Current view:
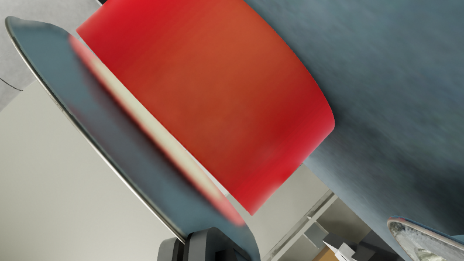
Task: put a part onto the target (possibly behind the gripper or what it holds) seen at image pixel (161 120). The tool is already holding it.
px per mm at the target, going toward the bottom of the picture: 2.4
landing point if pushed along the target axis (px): (162, 122)
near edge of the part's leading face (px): (151, 134)
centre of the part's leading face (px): (157, 127)
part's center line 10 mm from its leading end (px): (139, 144)
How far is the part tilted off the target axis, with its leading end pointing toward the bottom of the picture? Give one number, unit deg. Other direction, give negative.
1
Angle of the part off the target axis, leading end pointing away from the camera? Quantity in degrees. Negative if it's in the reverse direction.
-1
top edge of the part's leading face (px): (65, 27)
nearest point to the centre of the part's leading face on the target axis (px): (156, 124)
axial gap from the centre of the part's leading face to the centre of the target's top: 2.7 mm
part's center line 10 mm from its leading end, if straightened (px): (139, 144)
